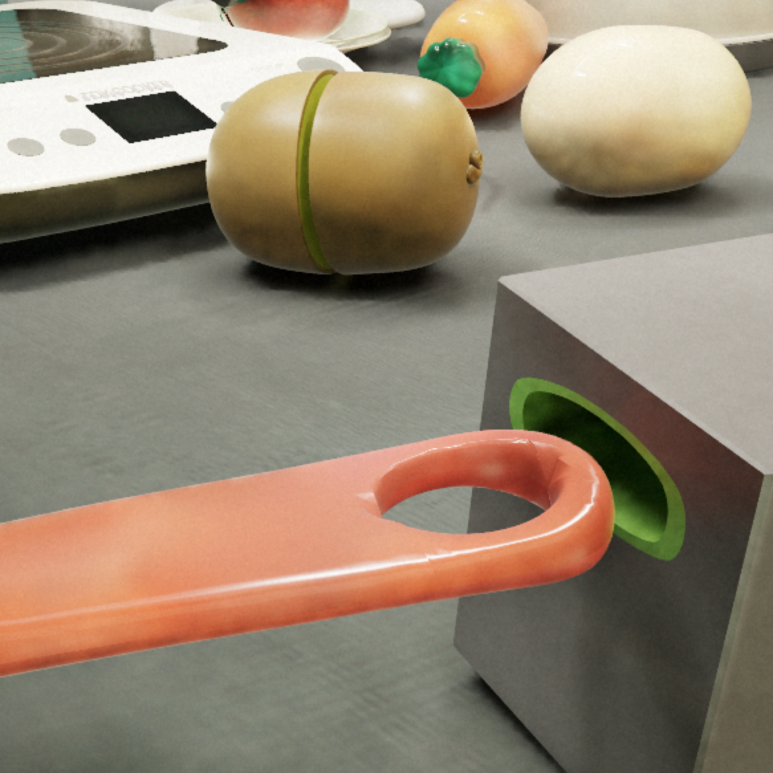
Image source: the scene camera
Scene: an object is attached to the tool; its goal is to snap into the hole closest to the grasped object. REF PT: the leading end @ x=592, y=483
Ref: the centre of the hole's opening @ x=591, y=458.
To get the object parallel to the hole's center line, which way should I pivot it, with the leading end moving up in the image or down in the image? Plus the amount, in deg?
Up, 1 degree
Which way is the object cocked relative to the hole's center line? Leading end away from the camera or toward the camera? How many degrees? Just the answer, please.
Toward, 1 degree
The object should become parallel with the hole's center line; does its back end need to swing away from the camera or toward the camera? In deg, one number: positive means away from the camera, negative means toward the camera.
-1
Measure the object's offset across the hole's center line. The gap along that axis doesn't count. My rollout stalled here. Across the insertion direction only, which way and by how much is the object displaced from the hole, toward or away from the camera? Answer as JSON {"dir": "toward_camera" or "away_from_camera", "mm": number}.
{"dir": "toward_camera", "mm": 4.5}
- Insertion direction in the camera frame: [0.92, -0.19, 0.34]
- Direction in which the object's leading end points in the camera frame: [0.93, -0.18, 0.32]
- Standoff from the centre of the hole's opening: 0.0033 m
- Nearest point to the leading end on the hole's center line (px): x=564, y=464
